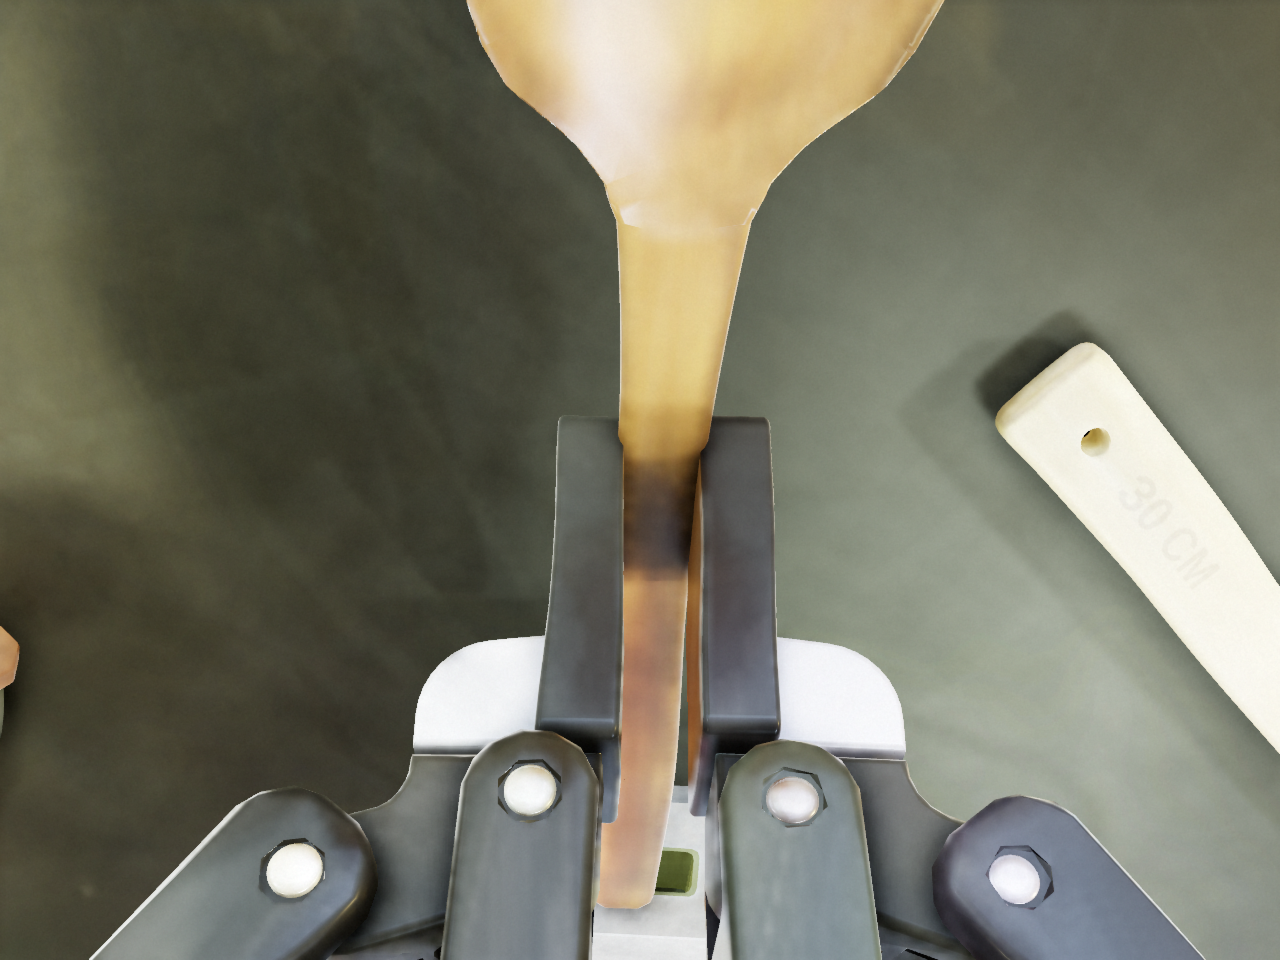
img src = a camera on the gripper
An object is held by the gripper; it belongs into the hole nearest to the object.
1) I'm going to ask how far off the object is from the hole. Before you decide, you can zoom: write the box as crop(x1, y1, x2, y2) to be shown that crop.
crop(490, 750, 700, 960)
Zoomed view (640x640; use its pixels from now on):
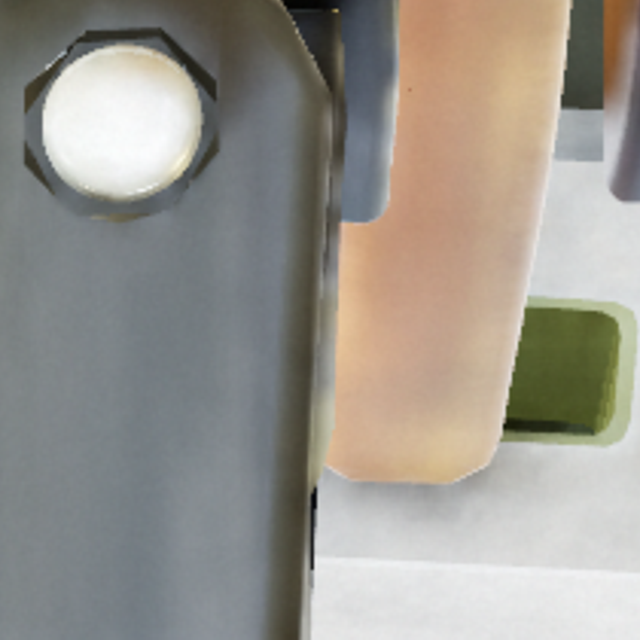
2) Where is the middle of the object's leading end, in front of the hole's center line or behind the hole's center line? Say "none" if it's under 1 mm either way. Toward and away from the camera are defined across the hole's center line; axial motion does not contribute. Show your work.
Leading end at (405, 438), hole at (515, 368)
Gap along the axis ≈ 1.1 mm
Pushed straight in, it lands at (404, 445)
Its miss has a component of 91.0 px toward the viewer
Scale that way ≈ 15.86 px/mm
Offset = 91.0 / 15.86 = 5.7 mm
So: In front
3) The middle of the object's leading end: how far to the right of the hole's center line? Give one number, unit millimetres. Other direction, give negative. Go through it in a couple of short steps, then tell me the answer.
Leading end at (405, 438), hole at (515, 368)
Gap along the axis ≈ 1.1 mm
Pushed straight in, it lands at (404, 445)
Its miss has a component of 100.8 px to the left
Scale that way ≈ 16.25 px/mm
Offset = 100.8 / 16.25 = 6.2 mm
So: -6.2
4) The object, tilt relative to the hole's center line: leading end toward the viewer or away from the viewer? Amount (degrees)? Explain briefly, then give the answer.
If it were straight, the object would be seen about 21° from end-on
It's seen about 21° from end-on
Its rear end leans 21 - 21 = 0°
So: 0°
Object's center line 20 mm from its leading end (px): (417, 305)
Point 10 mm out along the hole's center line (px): (524, 304)
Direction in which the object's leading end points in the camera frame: [-0.04, 0.63, 0.78]
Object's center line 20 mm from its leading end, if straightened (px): (417, 309)
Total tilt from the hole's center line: 1°
